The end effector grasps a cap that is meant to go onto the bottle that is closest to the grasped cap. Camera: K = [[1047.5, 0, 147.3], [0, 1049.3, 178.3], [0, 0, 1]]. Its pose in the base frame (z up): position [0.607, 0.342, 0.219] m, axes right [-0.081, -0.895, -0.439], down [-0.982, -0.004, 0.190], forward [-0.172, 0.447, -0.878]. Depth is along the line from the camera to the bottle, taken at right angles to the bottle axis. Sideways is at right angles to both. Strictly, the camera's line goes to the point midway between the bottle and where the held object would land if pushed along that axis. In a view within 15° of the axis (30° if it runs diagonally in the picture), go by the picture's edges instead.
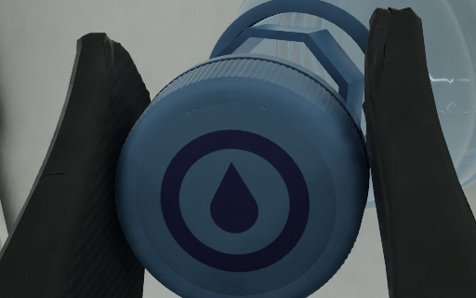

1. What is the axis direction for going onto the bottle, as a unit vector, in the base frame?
[0.00, 0.00, -1.00]

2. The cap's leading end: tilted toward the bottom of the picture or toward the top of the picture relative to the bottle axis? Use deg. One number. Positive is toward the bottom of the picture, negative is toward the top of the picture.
-11

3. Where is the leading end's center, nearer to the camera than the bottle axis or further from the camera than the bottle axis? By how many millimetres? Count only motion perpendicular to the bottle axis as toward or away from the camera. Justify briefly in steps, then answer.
Leading end at [249, 169], bottle at [270, 106]
Gap along the axis ≈ 25.8 mm
Pushed straight on, it lands at [308, 139]
Its miss has a component of 21.3 px nearer to the camera
Scale that way ≈ 6.12 px/mm
Offset = 21.3 / 6.12 = 3.5 mm
Final answer: 3.5 mm nearer

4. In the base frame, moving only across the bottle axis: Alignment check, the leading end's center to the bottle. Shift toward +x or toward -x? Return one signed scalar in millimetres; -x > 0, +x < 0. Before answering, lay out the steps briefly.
Move toward the bottom of the picture ≈ -7.0 mm, along [-0.93, -0.37, 0.00]
Move further from the camera ≈ 3.5 mm, along [-0.37, 0.93, 0.00]
x: -7.0 × -0.93 + 3.5 × -0.37 = 5.2 mm
Final answer: -5.2

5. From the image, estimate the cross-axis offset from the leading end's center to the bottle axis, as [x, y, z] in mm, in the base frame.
[5.2, 5.8, 0.0]

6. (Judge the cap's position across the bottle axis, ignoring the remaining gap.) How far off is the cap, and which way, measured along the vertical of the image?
7.0 mm toward the bottom

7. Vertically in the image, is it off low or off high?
Low

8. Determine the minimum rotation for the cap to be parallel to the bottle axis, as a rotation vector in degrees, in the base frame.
[-12, 7, 0]

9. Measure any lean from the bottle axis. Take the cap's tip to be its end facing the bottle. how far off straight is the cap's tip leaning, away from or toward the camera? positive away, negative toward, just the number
+9°

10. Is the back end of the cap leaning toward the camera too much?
Yes
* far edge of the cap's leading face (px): [149, 216]
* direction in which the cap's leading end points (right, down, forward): [0.23, -0.30, 0.92]
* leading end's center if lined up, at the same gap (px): [205, 131]
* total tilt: 14°
